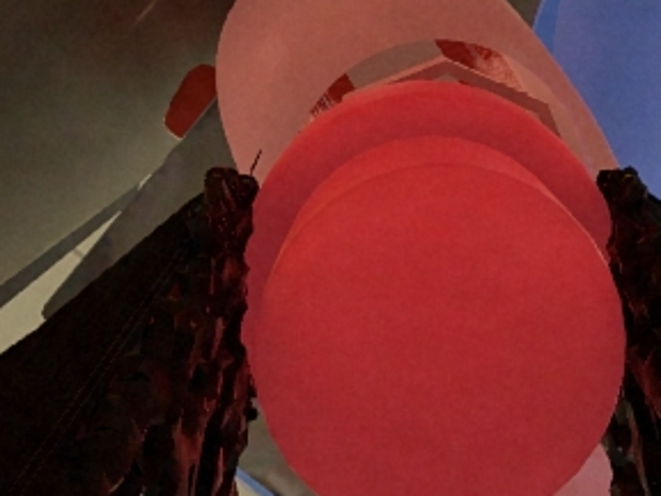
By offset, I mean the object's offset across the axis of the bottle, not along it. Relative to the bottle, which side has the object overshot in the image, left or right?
Left

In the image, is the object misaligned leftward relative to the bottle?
Yes

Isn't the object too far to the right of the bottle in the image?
No

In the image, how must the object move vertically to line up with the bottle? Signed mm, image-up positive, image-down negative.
+5 mm
